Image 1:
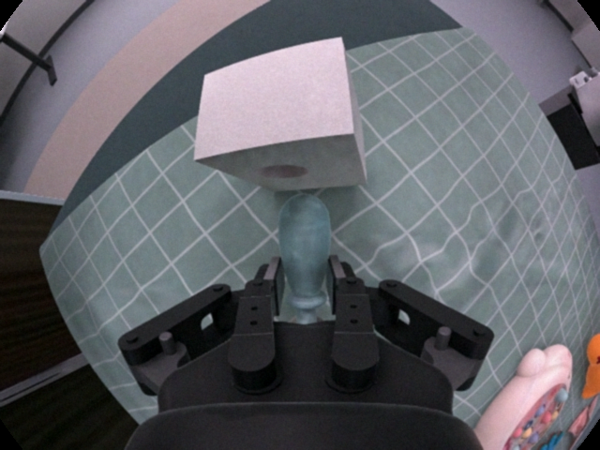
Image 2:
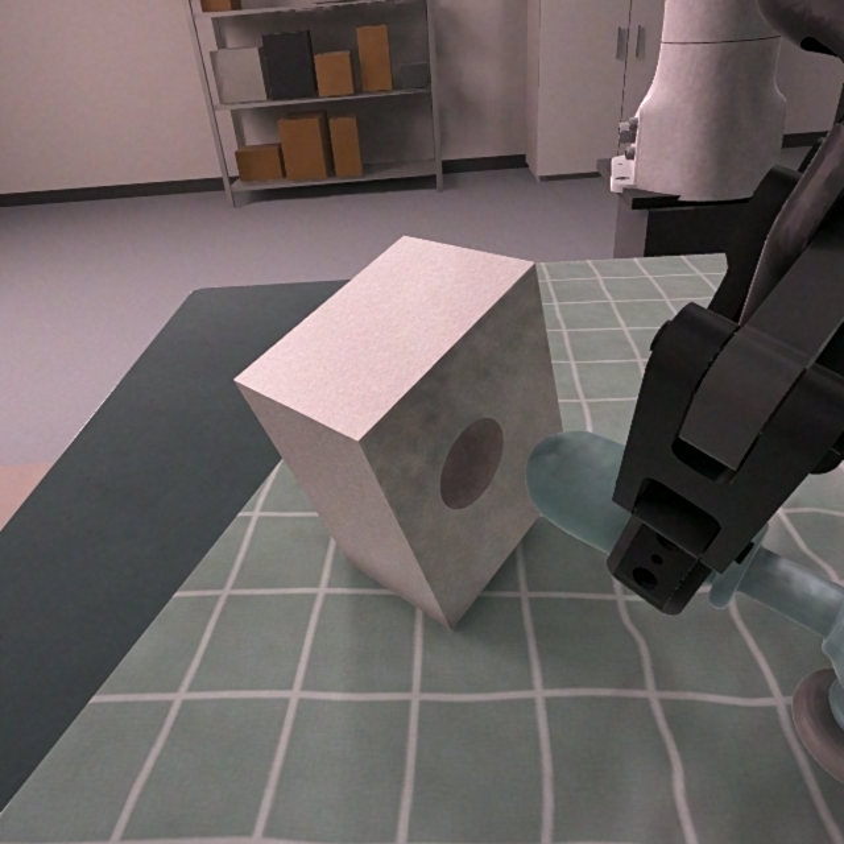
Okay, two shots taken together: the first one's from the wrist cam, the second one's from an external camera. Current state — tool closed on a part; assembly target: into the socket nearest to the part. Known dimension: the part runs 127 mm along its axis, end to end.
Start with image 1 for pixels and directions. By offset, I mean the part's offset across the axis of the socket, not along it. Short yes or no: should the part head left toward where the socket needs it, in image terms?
Yes

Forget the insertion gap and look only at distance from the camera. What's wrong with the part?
Too close to the camera.

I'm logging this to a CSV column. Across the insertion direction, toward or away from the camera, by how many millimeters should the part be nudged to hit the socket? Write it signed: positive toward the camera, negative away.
-2.8

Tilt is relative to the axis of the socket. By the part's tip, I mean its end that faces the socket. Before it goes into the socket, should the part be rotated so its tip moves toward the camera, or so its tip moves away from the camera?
It should be rotated so its tip moves away from the camera.

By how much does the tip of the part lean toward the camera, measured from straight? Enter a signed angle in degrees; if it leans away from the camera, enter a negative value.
7°
